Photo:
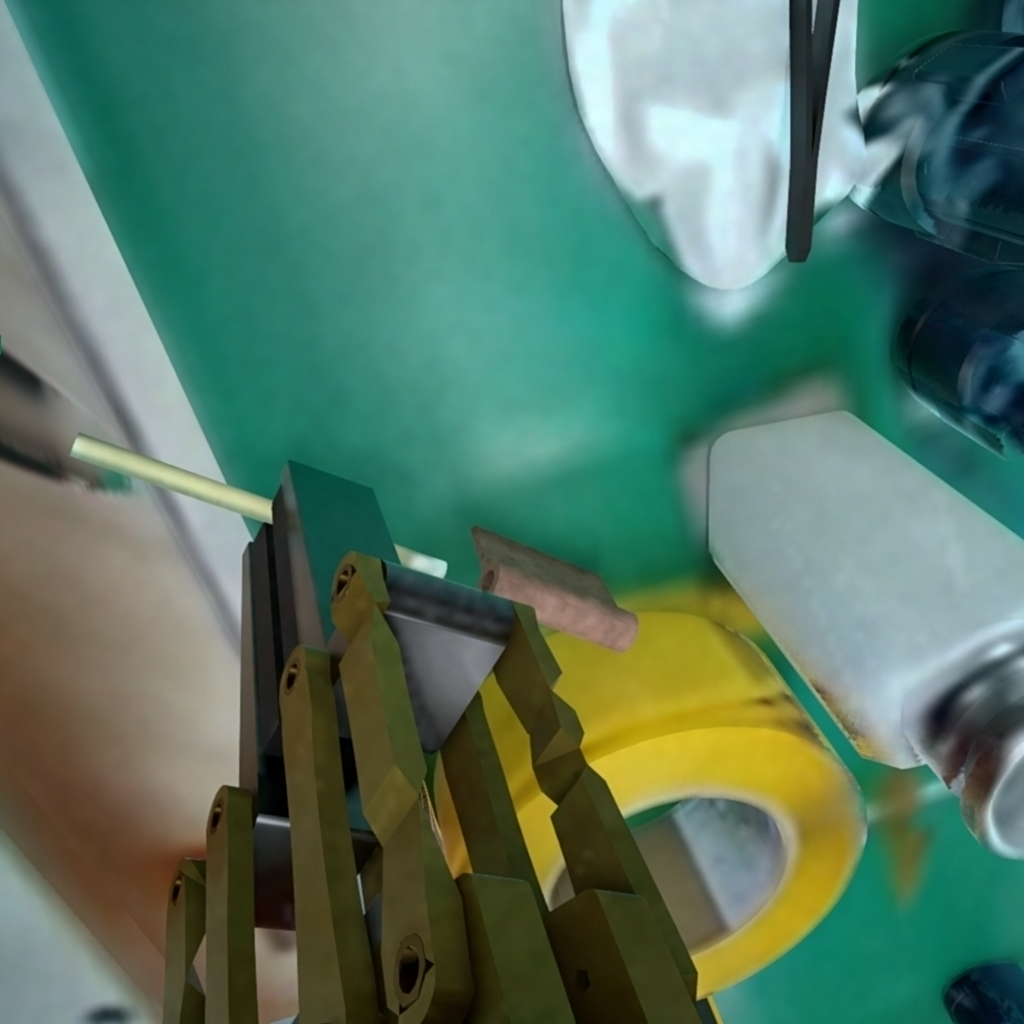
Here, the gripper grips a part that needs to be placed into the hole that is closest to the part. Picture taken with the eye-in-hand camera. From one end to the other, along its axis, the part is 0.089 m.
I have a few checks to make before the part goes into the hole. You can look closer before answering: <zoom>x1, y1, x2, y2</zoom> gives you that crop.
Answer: <zoom>390, 530, 520, 660</zoom>
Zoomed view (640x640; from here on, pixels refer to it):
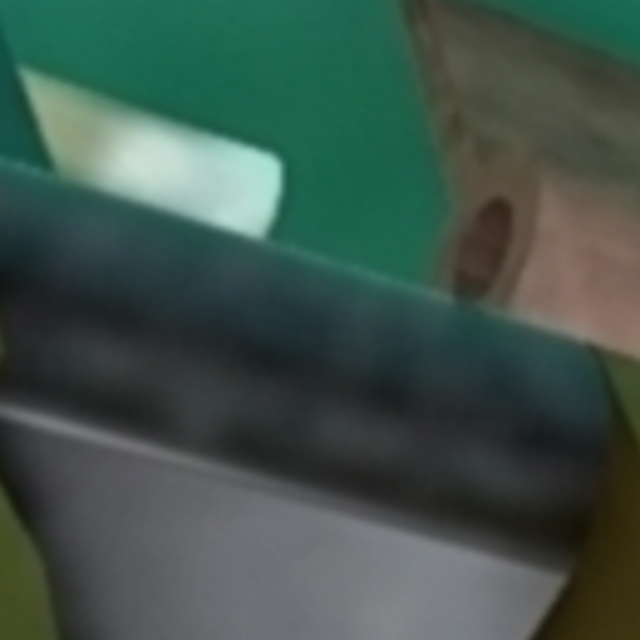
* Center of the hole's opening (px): (483, 251)
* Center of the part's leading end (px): (256, 206)
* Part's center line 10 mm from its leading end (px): (82, 145)
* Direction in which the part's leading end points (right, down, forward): [0.85, 0.33, 0.41]
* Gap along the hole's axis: 14.1 mm
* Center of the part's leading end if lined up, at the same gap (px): (252, 164)
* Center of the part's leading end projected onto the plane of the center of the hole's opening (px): (490, 292)
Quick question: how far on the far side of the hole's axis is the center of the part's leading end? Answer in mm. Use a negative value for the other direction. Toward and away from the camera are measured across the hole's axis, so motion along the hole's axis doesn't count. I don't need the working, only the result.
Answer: -2.7
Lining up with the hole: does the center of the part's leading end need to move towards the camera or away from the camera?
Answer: Away
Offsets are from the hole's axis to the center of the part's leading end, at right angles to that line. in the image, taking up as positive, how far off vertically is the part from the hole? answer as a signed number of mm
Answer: -1.9 mm
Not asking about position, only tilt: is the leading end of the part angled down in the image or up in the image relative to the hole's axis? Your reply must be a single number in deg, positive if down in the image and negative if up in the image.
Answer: -1
